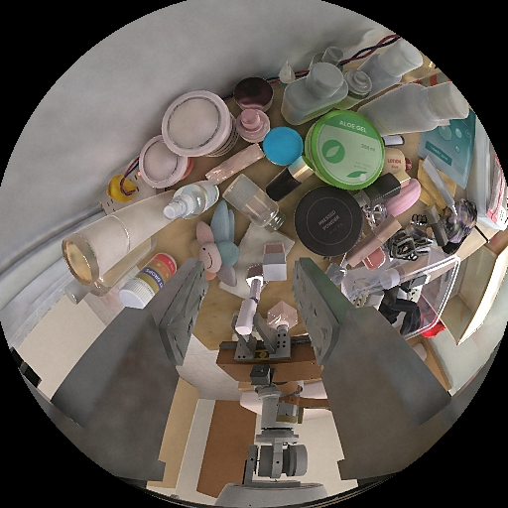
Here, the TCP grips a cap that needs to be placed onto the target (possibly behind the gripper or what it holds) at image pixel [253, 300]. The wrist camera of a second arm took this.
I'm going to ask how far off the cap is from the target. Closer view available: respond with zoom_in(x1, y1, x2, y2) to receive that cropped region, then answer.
zoom_in(210, 260, 310, 360)
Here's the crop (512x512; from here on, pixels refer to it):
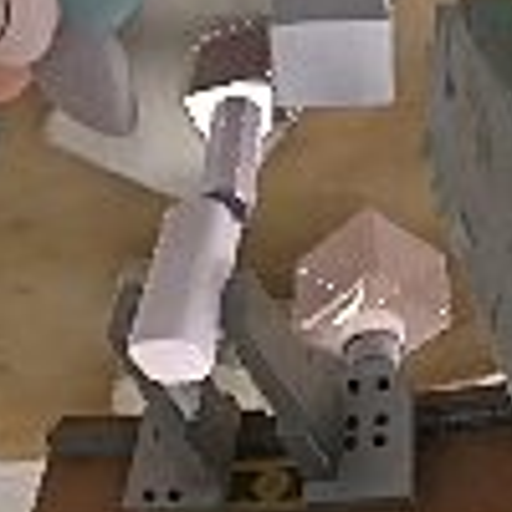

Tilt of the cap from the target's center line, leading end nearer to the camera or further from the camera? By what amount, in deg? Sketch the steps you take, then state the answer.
If it were straight, the cap would be seen about 44° from end-on
It's seen about 47° from end-on
Its tail end leans 47 - 44 = 3° further from the camera, so its leading end points nearer to the camera
Final answer: nearer, 3°

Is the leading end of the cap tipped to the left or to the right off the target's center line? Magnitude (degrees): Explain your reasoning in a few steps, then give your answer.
Leading end at [203, 223]
30 mm back along its center line: [180, 315]
If it were straight, that would be at [188, 313]
The difference has a component of 8.1 px to the left
At about 4.52 px/mm, that's 8.1 / 4.52 = 1.8 mm
Its tail end leans asin(1.8 / 30) = 3° that way, so its leading end points to the right
Final answer: right, 3°

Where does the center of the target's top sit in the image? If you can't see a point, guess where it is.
[224, 209]

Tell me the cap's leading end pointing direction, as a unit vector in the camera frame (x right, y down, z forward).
[0.15, -0.49, 0.86]

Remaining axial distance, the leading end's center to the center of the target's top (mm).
3.0 mm

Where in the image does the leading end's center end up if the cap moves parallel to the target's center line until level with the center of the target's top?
[204, 214]
